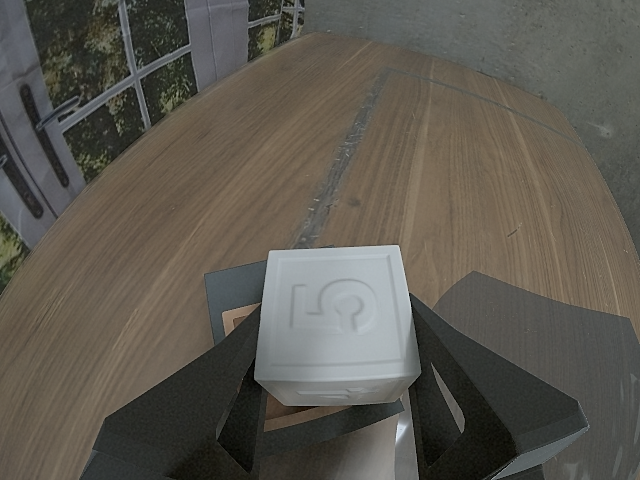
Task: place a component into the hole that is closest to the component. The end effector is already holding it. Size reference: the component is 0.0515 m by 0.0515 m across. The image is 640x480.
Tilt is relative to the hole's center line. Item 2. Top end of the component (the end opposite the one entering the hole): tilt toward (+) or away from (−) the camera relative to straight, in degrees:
-2°
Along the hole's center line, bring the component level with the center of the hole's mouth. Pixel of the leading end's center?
[336, 359]
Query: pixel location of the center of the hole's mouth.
[297, 354]
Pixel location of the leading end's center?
[338, 354]
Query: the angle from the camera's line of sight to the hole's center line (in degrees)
15
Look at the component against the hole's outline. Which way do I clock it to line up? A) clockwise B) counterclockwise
B
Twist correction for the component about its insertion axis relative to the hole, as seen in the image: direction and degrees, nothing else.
counterclockwise 18°
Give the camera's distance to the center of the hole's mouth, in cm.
15.4 cm
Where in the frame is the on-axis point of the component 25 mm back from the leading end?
[337, 335]
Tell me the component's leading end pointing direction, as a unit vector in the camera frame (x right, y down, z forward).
[0.07, 0.65, 0.75]
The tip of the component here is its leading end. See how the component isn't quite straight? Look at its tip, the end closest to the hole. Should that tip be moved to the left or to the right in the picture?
Left
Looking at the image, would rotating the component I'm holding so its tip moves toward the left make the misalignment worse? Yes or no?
No
